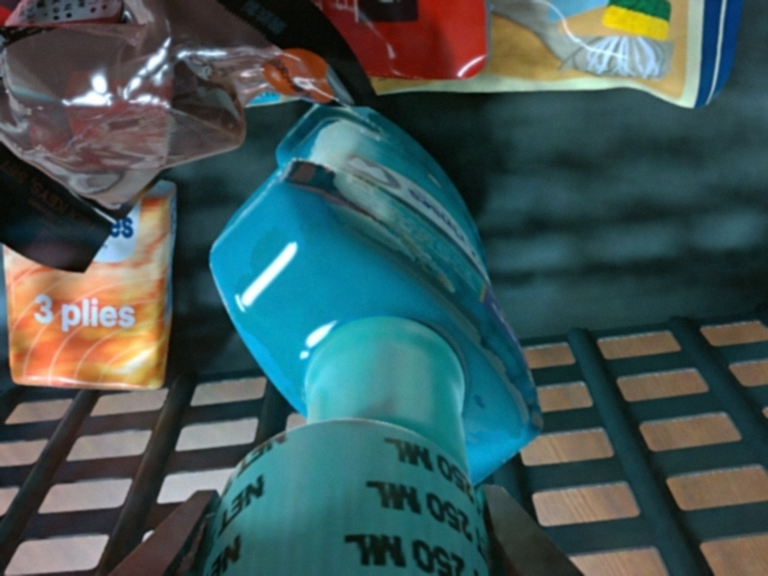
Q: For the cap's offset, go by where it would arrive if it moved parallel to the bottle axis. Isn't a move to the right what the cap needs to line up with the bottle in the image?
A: Yes
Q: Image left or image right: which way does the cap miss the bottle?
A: Image left
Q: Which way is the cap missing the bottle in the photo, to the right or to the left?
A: It's missing it to the left.
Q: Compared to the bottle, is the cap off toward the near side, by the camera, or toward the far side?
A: Toward the near side, 1.6 mm.
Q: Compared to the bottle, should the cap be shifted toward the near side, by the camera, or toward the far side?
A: Toward the far side, 1.6 mm.
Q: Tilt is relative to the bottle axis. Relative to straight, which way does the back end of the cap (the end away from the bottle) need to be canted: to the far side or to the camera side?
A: Camera side
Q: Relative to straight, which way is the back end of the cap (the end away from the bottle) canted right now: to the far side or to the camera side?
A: Far side
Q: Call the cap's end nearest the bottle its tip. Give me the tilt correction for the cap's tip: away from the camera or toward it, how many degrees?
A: Away from the camera, 4°
